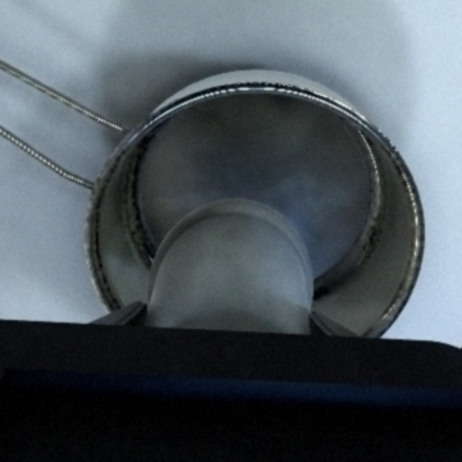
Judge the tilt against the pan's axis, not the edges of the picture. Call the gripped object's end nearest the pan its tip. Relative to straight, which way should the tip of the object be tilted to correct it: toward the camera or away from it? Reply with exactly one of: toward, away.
toward

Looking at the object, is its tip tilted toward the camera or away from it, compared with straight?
away

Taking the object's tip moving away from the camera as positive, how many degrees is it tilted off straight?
13°

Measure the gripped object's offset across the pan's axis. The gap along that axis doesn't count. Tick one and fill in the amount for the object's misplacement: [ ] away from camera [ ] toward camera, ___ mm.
Away from camera, 7.3 mm

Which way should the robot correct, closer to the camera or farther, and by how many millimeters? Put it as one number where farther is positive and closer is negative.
-7.3 mm

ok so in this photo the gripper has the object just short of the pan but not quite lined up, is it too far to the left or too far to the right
too far to the left
